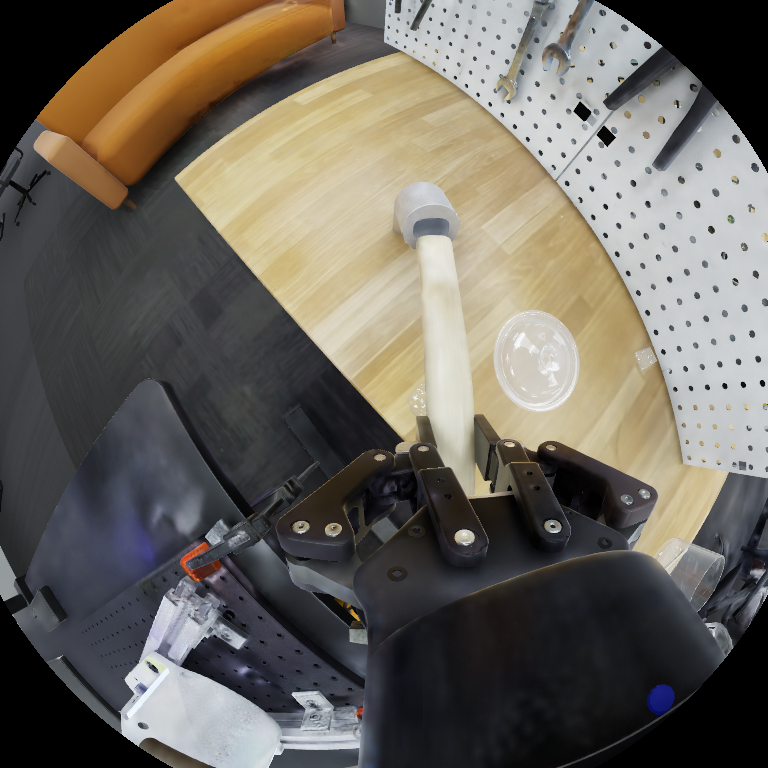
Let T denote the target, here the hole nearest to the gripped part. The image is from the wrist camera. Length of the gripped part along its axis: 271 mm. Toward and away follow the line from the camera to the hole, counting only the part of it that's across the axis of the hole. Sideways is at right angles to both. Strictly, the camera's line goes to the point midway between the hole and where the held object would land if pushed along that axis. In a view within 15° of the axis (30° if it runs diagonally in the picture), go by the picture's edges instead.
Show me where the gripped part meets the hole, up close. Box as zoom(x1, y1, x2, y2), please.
zoom(350, 180, 530, 360)
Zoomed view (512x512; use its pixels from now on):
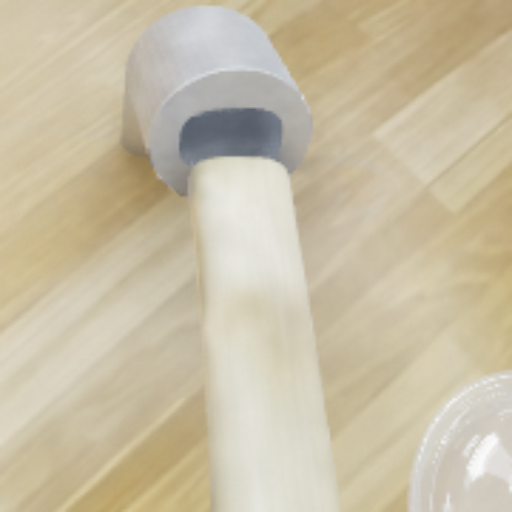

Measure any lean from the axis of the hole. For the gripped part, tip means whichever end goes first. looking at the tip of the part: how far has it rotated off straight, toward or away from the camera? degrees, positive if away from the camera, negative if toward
-5°

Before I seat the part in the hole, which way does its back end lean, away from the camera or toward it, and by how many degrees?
Away from the camera, by 5 degrees.

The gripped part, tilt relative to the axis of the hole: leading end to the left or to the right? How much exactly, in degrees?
10 degrees right

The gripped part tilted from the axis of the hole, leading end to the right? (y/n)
yes

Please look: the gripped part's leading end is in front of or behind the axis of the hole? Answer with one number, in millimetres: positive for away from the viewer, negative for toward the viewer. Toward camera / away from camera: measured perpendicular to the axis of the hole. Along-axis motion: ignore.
+11.7

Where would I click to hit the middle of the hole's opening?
(231, 139)

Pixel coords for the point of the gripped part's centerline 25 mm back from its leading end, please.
(246, 245)

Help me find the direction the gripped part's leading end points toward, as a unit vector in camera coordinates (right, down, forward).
[0.00, -0.94, 0.33]

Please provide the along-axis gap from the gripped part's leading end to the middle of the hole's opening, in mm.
2.4

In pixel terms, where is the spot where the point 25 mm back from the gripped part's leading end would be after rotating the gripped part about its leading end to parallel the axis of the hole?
(260, 236)

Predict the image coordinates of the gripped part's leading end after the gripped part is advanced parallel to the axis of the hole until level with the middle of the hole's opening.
(235, 174)
